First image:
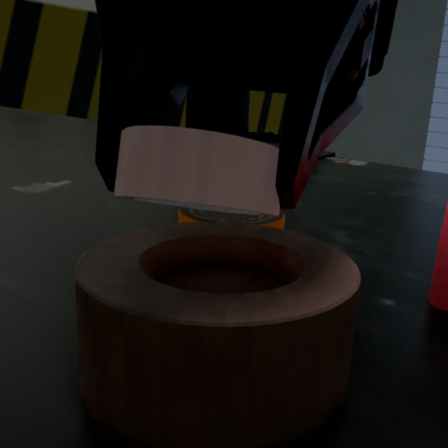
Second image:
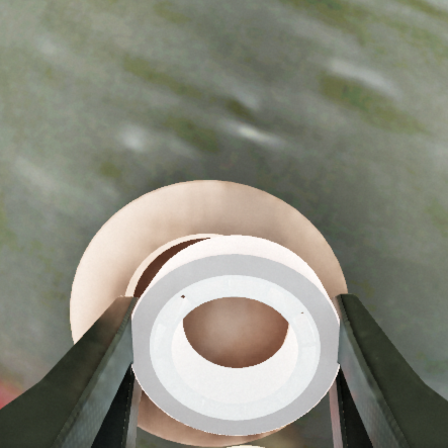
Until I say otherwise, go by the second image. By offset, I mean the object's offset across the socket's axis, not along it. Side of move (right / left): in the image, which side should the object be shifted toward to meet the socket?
Left

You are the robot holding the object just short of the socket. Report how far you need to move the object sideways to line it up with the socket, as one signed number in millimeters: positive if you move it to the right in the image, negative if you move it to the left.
-7.7 mm

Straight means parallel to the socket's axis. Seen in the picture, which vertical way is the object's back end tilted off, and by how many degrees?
Down, 18°

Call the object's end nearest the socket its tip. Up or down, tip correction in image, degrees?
Down 18°

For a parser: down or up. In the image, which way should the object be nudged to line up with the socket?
up

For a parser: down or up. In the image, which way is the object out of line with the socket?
down

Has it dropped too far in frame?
Yes
